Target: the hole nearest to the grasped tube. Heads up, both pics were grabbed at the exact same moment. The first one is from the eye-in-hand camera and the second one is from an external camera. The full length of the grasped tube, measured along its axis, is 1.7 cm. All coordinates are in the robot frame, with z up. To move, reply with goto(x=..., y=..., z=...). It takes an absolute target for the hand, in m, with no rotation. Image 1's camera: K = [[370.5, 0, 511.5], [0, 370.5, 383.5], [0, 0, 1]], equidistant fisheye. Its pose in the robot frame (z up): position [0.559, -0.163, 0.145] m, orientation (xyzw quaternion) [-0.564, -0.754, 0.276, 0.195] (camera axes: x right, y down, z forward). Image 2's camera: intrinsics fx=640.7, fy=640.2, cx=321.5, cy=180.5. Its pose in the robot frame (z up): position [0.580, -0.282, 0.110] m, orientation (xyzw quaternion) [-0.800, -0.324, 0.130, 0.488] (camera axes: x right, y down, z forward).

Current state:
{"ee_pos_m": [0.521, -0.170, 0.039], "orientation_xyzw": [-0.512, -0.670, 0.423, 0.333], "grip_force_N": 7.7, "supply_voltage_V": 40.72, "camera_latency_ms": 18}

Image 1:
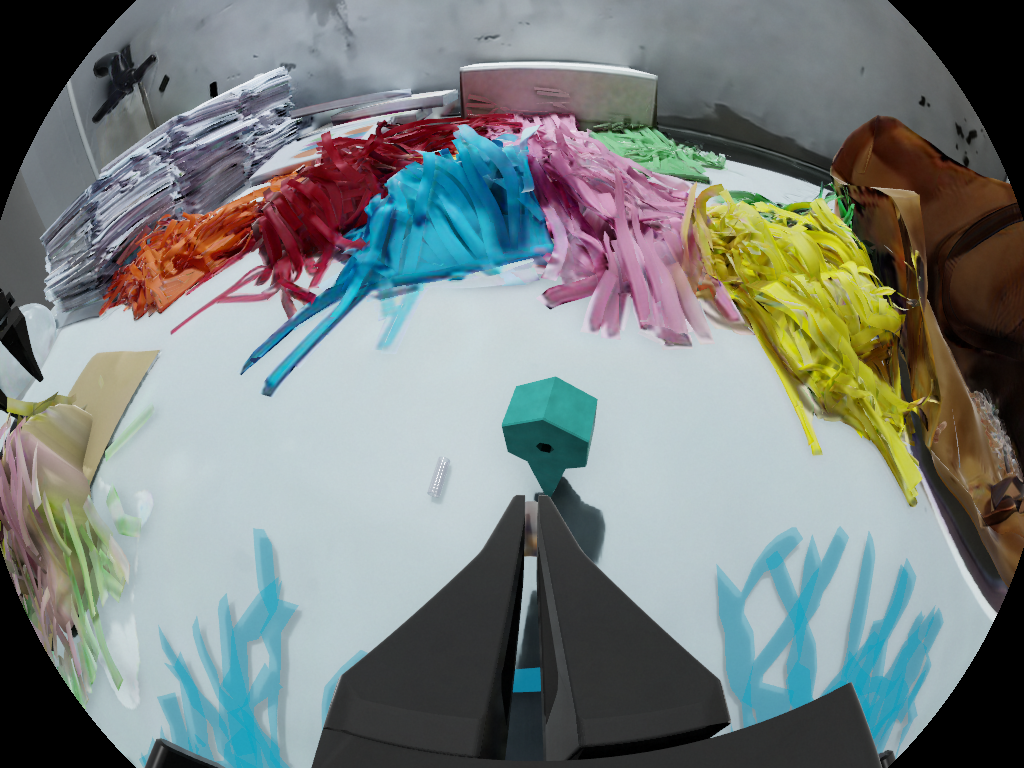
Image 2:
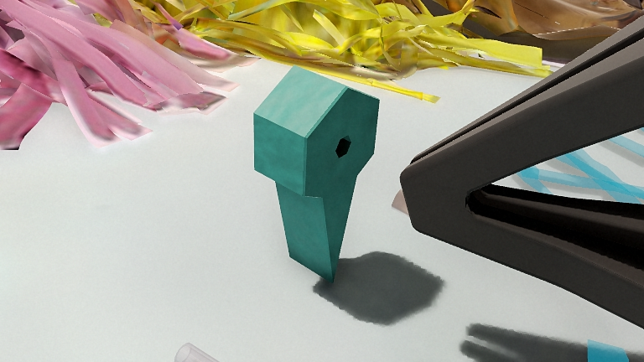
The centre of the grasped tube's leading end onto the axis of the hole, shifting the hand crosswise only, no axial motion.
goto(x=0.521, y=-0.170, z=0.046)
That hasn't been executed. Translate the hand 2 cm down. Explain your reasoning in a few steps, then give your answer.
Now at [0.521, -0.170, 0.039]
Move by [0.000, 0.000, -0.020]
x: 0.521 + 0.000 = 0.521
y: -0.170 + 0.000 = -0.170
z: 0.039 - 0.020 = 0.019
So: goto(x=0.521, y=-0.170, z=0.019)
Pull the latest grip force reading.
7.7 N
